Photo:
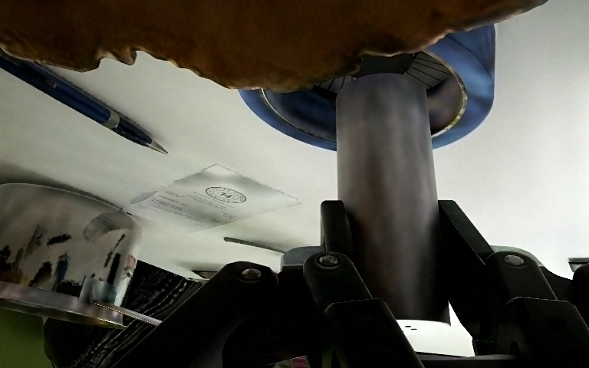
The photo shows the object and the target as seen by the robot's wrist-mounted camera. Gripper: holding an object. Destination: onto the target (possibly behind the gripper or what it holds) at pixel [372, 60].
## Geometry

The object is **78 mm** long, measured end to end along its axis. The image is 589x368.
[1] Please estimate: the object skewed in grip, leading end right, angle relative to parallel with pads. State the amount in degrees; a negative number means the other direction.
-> 1.0
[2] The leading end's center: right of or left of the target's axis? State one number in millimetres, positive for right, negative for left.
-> 4.5
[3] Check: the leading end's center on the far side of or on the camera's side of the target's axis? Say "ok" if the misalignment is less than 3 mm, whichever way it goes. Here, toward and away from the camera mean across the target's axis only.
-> camera's side
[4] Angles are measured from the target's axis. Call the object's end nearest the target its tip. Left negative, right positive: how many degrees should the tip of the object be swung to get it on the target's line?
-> 8.7°
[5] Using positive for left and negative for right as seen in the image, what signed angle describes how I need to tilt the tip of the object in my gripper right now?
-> -8.7°
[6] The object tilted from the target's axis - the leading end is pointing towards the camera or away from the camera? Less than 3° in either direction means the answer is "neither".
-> neither
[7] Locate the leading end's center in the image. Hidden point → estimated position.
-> (380, 99)
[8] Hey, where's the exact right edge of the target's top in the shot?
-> (413, 64)
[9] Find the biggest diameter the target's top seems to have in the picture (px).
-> 79
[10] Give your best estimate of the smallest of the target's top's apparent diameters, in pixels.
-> 47
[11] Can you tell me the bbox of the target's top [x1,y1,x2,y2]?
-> [334, 34, 413, 83]
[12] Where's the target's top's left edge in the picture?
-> (333, 56)
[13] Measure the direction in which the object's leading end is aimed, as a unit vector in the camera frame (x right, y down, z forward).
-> [0.01, -0.91, 0.41]
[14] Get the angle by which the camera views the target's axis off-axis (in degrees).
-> 54.0
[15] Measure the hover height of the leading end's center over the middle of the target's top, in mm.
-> 20.0
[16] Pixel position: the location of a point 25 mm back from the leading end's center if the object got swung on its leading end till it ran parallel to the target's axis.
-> (372, 164)
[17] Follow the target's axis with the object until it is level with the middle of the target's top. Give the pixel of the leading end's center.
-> (386, 53)
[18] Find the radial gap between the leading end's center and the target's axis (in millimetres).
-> 6.9
